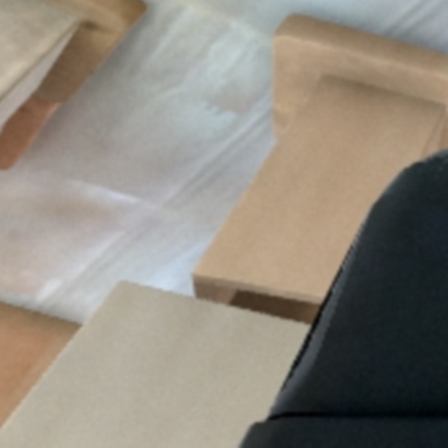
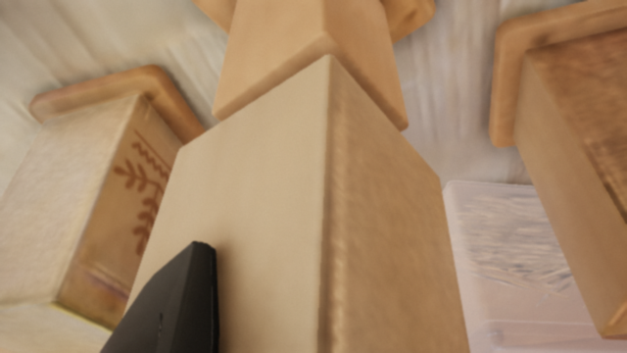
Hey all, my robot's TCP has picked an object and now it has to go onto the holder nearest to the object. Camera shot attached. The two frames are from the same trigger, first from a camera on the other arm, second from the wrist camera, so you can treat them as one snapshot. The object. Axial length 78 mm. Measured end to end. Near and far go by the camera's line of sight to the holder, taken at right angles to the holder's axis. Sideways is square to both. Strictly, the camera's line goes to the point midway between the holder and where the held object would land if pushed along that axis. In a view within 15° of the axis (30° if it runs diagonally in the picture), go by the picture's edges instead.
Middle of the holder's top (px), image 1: [272, 314]
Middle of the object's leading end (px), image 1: [232, 341]
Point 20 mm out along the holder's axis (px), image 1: [215, 415]
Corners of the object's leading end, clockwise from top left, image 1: [117, 278], [338, 330], [327, 392], [134, 350]
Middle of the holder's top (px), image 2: [311, 121]
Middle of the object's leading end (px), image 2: [311, 164]
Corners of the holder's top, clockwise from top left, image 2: [207, 114], [325, 28], [412, 128], [302, 185]
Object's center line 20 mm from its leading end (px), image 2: [306, 242]
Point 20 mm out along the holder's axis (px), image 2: [312, 195]
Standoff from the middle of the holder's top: 4 mm
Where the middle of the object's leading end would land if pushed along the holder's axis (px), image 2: [311, 149]
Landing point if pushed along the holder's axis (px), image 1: [244, 320]

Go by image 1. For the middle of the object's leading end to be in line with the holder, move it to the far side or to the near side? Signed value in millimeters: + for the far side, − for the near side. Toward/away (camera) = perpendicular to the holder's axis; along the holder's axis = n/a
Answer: -8

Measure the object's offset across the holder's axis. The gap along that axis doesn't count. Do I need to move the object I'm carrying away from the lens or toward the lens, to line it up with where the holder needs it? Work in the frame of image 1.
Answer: I need to move it toward the lens.
